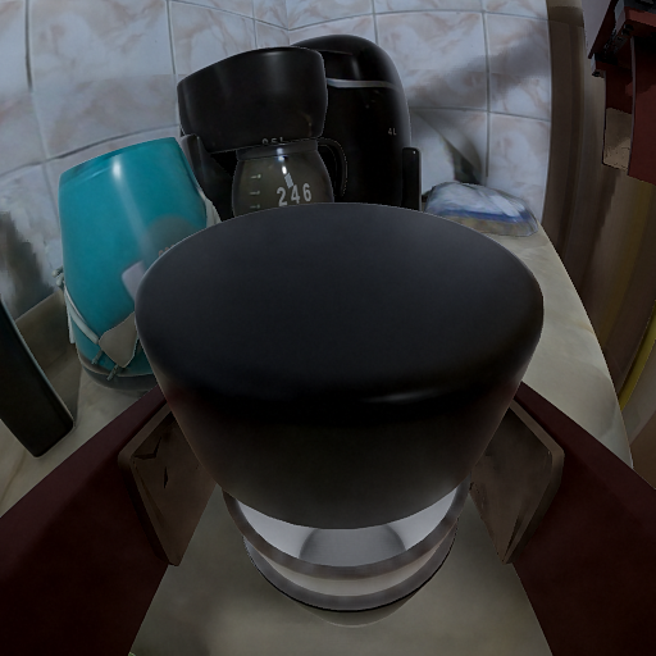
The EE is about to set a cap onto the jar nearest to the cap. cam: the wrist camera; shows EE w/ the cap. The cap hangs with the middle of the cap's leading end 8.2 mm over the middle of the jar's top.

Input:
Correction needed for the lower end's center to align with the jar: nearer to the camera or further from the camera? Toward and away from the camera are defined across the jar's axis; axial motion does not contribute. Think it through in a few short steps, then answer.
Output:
Lower end at (338, 379), jar at (344, 450)
Gap along the axis ≈ 8.2 mm
Pushed straight on, it lands at (341, 412)
Its miss has a component of 38.5 px further from the camera
Scale that way ≈ 4.63 px/mm
Offset = 38.5 / 4.63 = 8.3 mm
So: nearer

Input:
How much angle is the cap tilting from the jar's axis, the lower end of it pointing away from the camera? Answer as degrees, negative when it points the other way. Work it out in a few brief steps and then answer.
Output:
If it were straight, the cap would be seen about 46° from end-on
It's seen about 46° from end-on
Its top leans 46 - 46 = 0°
So: 0

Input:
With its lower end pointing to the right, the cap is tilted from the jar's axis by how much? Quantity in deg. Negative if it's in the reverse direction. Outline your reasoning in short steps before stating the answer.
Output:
Lower end at (338, 379)
20 mm back along its center line: (339, 264)
If it were straight, that would be at (329, 264)
The difference has a component of 10.2 px to the right
At about 7.92 px/mm, that's 10.2 / 7.92 = 1.3 mm
Its top leans asin(1.3 / 20) = 4° that way, so its lower end points to the left
So: -4
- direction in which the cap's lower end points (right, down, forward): [0.01, 0.82, 0.58]
